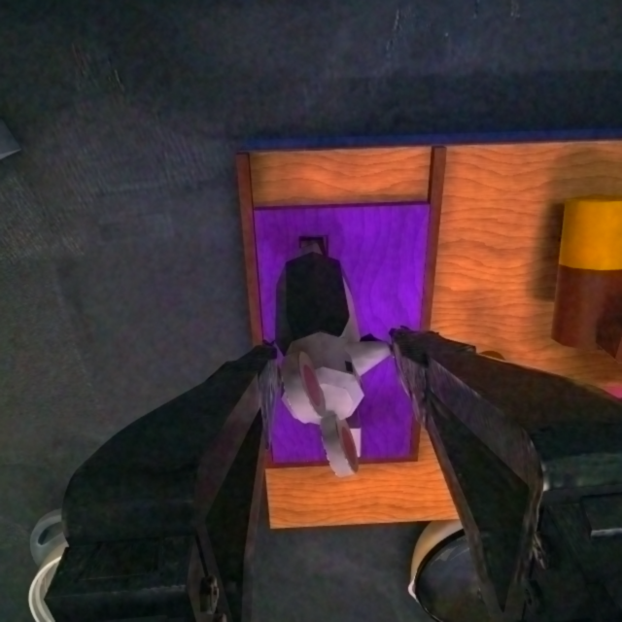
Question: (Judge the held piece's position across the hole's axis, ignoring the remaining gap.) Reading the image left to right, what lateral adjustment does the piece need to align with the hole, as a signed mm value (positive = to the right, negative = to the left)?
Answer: +2 mm
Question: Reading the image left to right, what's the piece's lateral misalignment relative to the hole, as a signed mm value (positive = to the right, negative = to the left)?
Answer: -2 mm
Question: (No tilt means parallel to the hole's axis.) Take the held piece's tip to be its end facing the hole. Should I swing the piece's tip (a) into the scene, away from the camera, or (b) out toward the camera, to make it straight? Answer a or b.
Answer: a
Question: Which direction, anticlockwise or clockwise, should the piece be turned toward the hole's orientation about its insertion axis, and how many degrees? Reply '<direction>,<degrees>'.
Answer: clockwise,22
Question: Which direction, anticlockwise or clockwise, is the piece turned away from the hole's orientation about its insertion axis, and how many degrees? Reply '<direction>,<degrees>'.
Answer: anticlockwise,22
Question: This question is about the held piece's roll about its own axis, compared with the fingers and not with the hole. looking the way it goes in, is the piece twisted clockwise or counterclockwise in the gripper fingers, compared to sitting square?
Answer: counterclockwise
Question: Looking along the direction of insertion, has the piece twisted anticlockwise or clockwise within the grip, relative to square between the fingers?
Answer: anticlockwise
